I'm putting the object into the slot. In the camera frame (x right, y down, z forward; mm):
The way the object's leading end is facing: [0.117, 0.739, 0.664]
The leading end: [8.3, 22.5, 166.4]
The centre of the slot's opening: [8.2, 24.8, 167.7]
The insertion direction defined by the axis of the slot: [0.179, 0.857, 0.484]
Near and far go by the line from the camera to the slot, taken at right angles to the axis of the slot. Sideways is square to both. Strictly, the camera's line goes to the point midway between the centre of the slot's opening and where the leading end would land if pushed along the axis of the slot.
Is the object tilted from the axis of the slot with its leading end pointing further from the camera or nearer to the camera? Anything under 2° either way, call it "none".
Further
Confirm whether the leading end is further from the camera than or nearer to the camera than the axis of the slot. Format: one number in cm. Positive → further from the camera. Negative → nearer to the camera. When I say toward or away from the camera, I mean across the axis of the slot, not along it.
0.00
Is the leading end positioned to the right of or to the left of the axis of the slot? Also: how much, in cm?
0.06 cm right
